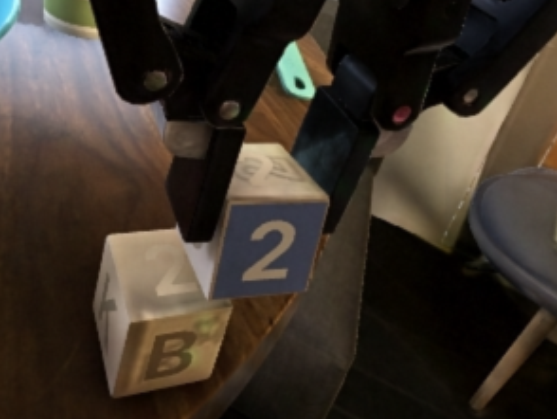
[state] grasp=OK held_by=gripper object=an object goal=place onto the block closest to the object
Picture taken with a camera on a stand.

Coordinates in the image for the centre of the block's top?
(167, 267)
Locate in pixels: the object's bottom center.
(237, 259)
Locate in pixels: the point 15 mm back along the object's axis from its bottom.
(247, 213)
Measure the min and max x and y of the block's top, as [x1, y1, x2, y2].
[105, 224, 235, 323]
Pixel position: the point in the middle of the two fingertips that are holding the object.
(246, 212)
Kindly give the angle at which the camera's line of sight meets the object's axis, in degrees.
54°
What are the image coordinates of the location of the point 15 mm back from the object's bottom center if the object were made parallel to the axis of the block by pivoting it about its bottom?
(250, 218)
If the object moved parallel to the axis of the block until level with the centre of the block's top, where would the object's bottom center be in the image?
(233, 269)
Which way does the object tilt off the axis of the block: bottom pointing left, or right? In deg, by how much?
Right, 4°
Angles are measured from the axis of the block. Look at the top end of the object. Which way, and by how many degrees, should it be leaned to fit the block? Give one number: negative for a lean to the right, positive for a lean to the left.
-4°
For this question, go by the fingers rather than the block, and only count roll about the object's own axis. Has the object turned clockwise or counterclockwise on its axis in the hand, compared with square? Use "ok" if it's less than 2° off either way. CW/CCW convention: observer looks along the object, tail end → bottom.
ok
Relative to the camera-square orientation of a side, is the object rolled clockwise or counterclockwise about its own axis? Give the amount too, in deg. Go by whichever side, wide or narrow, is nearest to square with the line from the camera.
Counterclockwise, 31°
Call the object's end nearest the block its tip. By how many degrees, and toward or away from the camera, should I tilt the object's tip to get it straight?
7 degrees, away from the camera.
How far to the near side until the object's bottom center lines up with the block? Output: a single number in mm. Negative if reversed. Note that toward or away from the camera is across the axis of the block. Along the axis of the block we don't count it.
8.0
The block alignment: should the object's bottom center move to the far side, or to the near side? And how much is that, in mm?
Near side, 8.0 mm
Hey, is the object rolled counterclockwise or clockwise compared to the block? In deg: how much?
Clockwise, 4°
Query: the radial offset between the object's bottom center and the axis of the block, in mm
19.8 mm
